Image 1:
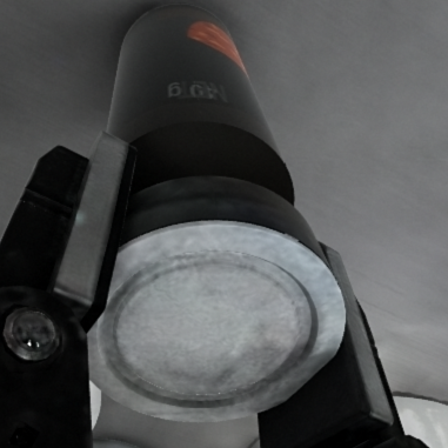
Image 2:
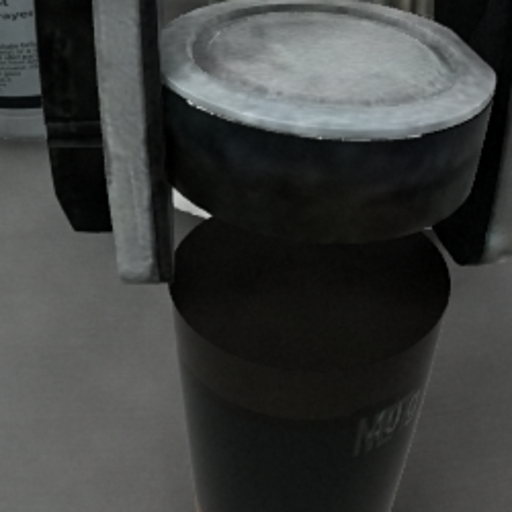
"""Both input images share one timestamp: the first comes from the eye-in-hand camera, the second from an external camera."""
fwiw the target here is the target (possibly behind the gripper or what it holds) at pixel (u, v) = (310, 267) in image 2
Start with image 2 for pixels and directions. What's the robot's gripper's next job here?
Swing the held cap's rear end 3° left and 3° away from the camera, pivoting on its leading end. Then slide it straight on.
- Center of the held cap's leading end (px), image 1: (200,282)
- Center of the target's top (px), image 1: (194,213)
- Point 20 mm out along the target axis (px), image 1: (201,283)
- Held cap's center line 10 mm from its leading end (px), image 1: (205,324)
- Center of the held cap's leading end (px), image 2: (316,141)
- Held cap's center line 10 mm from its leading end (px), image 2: (323,68)
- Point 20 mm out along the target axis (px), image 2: (316,140)
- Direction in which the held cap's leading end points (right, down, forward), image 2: [-0.01, 0.85, 0.53]
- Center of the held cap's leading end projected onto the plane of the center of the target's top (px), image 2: (310,266)
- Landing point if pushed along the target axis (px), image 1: (193,213)

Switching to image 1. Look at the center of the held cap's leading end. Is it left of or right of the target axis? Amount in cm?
0.0 cm
